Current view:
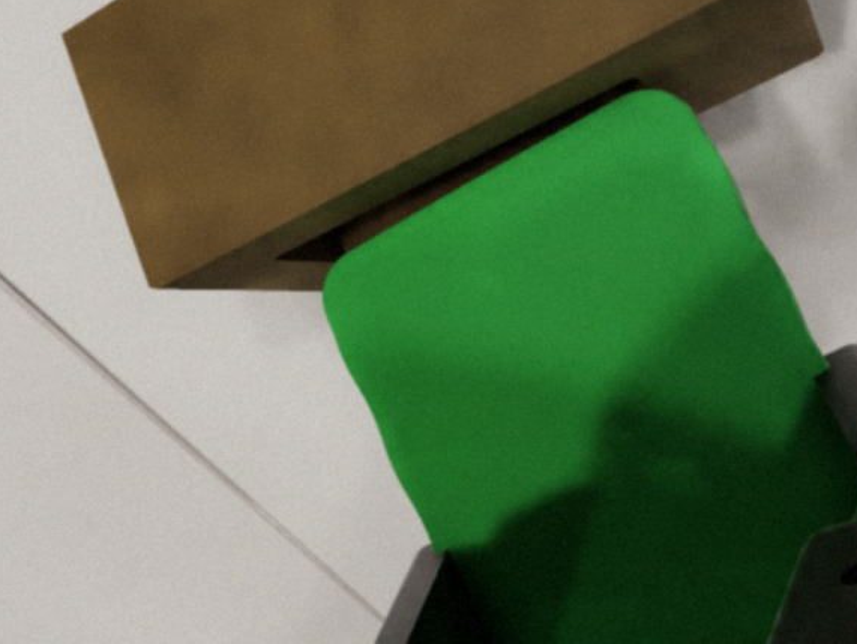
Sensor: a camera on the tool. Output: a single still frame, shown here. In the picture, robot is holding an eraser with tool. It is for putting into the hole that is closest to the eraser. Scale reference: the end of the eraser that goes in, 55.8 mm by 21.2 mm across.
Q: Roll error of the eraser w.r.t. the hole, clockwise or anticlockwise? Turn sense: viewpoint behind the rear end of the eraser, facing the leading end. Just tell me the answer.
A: Clockwise

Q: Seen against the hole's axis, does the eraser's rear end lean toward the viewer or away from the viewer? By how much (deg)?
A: 1° toward

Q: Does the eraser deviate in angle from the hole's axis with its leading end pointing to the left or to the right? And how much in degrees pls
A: 4° left

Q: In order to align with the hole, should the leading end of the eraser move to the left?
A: Yes

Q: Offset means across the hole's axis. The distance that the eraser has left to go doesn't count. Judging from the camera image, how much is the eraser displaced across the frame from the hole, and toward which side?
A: 3 mm toward the right

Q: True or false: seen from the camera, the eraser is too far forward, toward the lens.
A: True

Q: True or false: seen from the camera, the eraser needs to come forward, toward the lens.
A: False

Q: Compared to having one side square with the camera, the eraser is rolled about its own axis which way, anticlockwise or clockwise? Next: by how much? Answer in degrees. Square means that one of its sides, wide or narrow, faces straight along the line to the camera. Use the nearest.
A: 10° anticlockwise

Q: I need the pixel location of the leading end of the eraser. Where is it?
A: (498,185)

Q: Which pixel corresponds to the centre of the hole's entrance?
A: (471,181)

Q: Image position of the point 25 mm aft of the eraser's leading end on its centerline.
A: (580,347)

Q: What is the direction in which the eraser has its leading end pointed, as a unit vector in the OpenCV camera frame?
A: [-0.43, -0.88, 0.18]

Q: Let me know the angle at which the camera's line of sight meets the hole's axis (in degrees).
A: 76

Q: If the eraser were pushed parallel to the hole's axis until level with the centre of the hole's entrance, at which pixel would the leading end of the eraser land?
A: (491,167)

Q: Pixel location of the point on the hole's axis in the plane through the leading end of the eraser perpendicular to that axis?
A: (478,198)
